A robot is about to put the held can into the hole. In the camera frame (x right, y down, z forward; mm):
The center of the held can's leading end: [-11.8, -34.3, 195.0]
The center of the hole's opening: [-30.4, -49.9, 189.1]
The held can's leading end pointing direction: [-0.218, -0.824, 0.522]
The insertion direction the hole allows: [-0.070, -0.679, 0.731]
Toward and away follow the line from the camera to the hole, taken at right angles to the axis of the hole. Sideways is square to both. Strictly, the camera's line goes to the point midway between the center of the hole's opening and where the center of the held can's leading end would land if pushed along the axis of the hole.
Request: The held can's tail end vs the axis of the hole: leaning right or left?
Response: Right

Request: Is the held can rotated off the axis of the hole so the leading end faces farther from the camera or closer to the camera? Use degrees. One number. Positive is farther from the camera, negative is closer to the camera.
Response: -14

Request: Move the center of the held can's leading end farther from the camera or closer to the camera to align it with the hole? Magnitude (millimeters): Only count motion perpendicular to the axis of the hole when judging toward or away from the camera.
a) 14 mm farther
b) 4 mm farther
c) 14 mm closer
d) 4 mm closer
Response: c

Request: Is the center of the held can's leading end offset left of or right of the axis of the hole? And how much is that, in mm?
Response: Right, 20 mm
